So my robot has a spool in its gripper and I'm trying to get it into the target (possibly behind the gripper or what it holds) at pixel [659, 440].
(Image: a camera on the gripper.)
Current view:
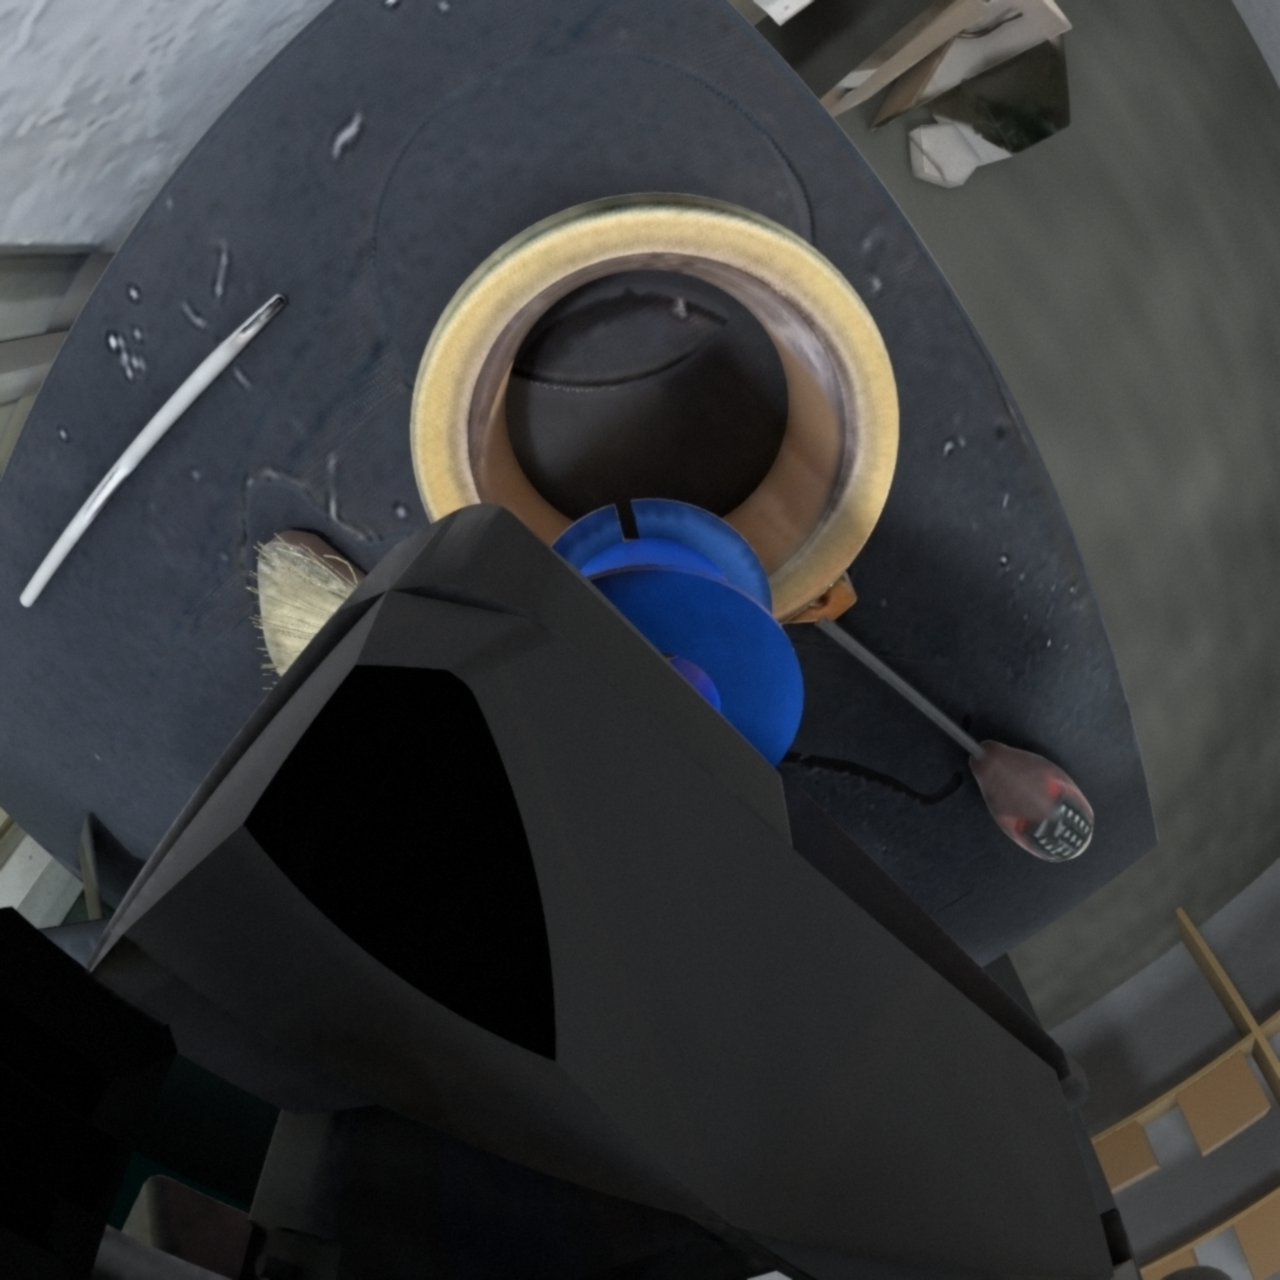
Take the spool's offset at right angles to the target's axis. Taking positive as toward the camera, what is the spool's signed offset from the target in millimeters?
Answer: -33 mm

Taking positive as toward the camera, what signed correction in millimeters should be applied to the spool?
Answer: +33 mm

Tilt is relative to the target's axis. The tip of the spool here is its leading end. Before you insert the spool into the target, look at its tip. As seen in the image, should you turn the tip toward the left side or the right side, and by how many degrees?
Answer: The left side, 3 degrees

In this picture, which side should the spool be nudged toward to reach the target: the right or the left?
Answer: It should be nudged toward the right.
